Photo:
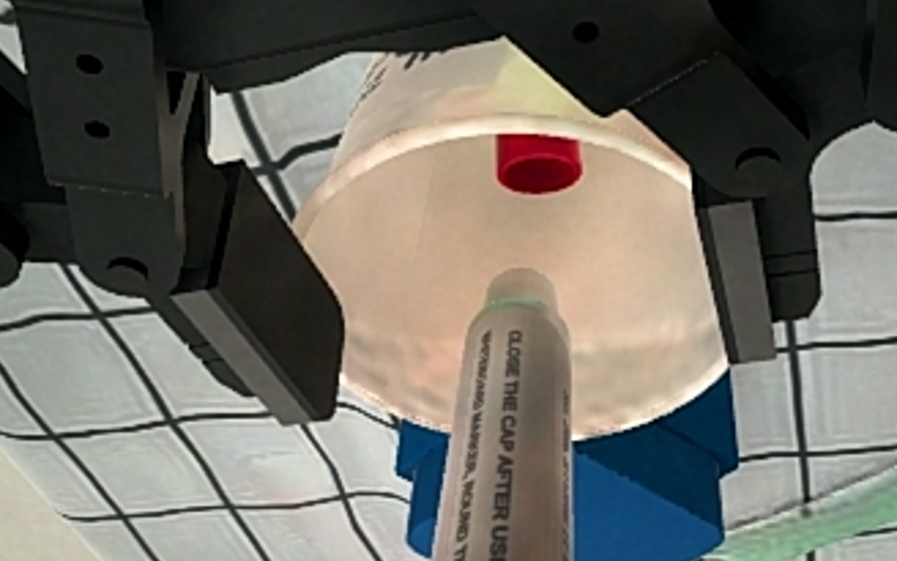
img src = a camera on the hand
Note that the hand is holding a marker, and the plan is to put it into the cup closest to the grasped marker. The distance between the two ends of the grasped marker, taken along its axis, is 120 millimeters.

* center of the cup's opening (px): (520, 304)
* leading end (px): (521, 299)
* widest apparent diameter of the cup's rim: 446 px
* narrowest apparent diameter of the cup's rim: 300 px
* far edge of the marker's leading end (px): (519, 331)
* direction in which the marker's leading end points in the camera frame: [0.03, -0.43, 0.90]
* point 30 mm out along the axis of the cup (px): (511, 462)
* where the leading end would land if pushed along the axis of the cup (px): (522, 284)
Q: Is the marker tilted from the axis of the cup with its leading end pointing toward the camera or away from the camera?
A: away
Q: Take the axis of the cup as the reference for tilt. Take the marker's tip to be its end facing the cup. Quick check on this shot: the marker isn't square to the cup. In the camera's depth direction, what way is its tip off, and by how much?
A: Away from the camera, 20°
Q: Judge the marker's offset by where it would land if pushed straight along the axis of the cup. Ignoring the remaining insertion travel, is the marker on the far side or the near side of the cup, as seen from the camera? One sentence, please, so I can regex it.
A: It is on the near side.
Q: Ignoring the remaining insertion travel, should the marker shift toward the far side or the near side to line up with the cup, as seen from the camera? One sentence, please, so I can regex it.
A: It should shift toward the far side.
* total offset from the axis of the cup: 4.7 mm
